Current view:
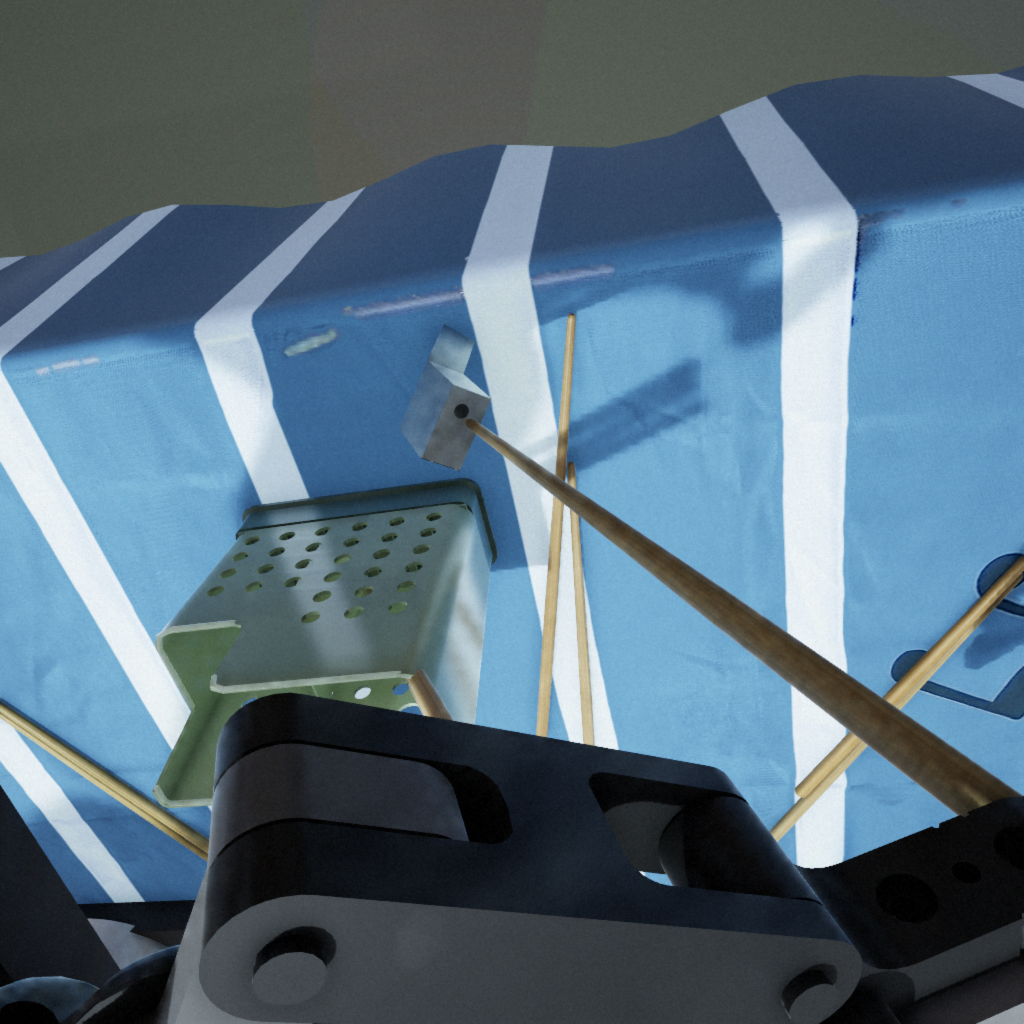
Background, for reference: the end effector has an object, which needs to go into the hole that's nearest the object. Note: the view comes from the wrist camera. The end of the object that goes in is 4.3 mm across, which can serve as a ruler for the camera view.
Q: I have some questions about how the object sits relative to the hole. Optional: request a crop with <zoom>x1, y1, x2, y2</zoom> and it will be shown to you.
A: <zoom>420, 390, 520, 490</zoom>
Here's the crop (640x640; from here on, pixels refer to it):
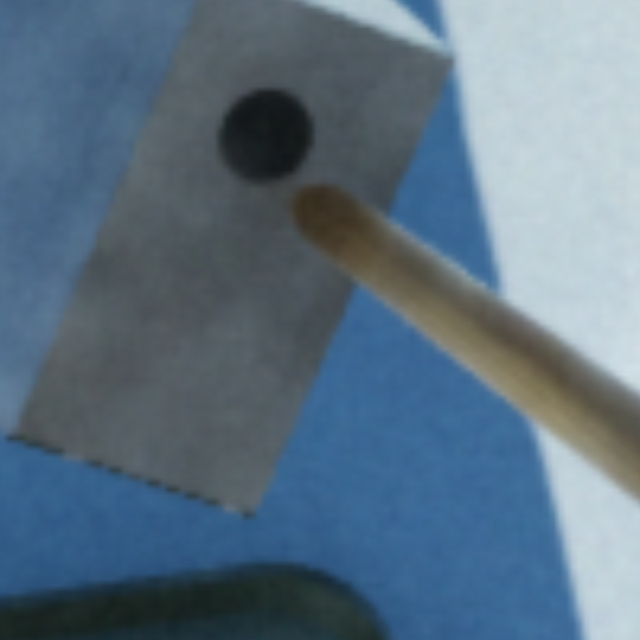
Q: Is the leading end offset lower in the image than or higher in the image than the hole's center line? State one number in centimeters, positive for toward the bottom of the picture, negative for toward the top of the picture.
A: 0.37
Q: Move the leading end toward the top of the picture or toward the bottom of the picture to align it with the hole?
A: Up
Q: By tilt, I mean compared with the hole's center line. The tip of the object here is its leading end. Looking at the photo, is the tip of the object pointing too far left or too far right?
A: It's pointing too far left.
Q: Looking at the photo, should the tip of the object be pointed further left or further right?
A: It should be pointed further right.
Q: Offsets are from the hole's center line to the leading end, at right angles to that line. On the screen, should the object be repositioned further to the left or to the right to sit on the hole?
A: It should be repositioned further to the left.
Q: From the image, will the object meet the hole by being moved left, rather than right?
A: Yes
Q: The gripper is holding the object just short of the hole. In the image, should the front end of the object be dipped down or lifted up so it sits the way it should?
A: up
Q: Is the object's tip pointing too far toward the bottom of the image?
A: Yes
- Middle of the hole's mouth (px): (265, 136)
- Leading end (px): (310, 203)
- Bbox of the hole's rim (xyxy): [218, 88, 312, 183]
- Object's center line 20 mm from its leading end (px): (428, 290)
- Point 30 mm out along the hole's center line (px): (424, 296)
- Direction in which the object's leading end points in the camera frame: [-0.38, -0.34, 0.86]
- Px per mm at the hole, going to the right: 16.1
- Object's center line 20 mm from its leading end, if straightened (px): (415, 311)
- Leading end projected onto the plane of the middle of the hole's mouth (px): (298, 191)
